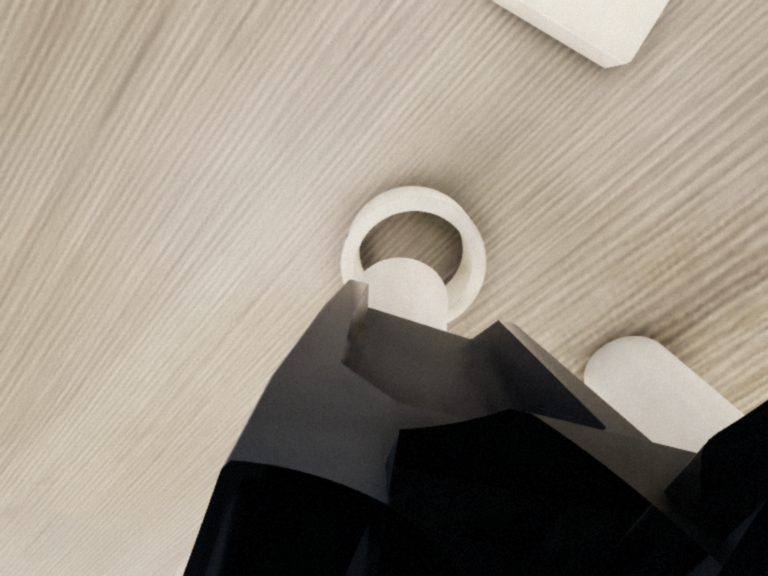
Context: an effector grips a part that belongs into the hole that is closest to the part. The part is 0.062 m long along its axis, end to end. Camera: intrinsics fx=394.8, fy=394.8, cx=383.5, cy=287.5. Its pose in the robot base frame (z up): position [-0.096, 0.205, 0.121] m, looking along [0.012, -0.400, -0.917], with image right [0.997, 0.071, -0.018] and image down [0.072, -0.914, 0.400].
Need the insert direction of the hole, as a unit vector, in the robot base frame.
[0.00, 0.00, -1.00]
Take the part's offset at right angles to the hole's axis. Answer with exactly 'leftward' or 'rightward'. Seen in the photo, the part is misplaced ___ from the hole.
leftward
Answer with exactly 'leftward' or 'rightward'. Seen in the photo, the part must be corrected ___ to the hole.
rightward
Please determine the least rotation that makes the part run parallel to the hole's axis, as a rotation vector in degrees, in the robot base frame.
[0, -1, 0]
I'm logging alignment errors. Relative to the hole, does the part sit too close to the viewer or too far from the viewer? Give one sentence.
It sits too far from the viewer.
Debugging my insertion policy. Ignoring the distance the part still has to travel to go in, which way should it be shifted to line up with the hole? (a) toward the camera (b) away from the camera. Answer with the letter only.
a
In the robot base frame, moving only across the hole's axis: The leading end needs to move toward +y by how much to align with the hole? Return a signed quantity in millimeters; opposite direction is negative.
4
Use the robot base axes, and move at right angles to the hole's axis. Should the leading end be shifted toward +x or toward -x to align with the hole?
+x
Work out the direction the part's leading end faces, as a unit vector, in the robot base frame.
[-0.02, -0.01, -1.00]
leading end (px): (399, 302)
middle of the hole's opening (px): (413, 269)
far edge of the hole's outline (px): (417, 320)
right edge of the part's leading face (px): (447, 298)
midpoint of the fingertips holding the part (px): (384, 407)
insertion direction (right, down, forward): [0.02, -0.40, 0.92]
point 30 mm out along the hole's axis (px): (420, 319)
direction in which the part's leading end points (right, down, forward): [0.00, -0.39, 0.92]
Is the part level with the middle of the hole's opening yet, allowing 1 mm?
no
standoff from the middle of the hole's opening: 15 mm
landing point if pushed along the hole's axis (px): (398, 280)
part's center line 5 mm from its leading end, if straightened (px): (399, 311)
